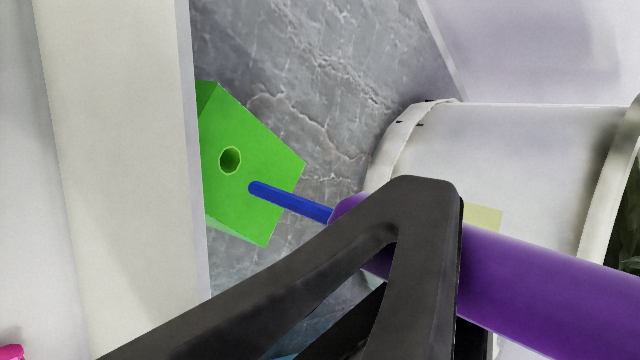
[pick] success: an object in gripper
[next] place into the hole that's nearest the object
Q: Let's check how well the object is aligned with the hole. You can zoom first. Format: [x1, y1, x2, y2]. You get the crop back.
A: [110, 60, 320, 270]
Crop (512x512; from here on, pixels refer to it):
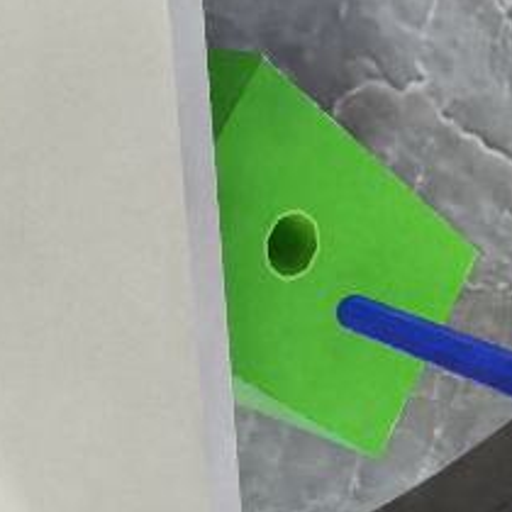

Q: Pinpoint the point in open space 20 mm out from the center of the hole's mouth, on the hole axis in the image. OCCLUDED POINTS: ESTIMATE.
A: x=384, y=268

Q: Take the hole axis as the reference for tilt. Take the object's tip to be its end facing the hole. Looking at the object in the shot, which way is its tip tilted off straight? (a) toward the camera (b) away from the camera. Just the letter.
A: b

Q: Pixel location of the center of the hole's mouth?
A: x=292, y=245

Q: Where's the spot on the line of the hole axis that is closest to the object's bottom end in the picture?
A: x=396, y=271

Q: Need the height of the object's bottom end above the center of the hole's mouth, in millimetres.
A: 22.4 mm

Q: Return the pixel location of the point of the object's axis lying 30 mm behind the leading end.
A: x=487, y=364

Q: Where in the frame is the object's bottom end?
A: x=344, y=308

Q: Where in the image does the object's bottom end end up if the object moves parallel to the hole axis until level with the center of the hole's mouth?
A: x=240, y=278

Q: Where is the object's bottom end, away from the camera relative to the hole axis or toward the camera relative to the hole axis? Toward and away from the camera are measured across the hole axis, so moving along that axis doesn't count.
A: Toward

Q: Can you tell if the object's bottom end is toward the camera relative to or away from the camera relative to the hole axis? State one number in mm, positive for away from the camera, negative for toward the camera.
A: -7.9

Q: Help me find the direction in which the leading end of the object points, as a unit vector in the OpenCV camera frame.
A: [-0.66, -0.21, 0.72]

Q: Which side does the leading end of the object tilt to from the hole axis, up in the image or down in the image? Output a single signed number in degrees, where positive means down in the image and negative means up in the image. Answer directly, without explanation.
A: -2.8

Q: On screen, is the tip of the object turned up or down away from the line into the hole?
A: up
